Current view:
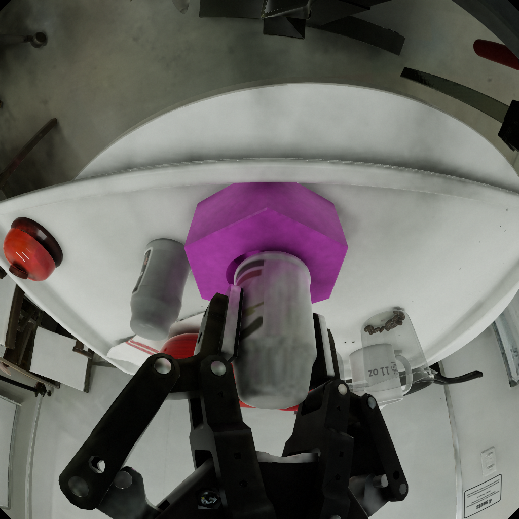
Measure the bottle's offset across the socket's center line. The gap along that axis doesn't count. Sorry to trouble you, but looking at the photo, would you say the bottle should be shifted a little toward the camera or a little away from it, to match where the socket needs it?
away

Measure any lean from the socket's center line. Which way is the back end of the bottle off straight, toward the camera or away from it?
Toward the camera, by 8.9°.

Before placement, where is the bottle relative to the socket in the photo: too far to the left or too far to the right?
It's too far to the right.

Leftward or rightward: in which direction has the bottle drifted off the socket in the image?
Rightward

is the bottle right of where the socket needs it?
yes
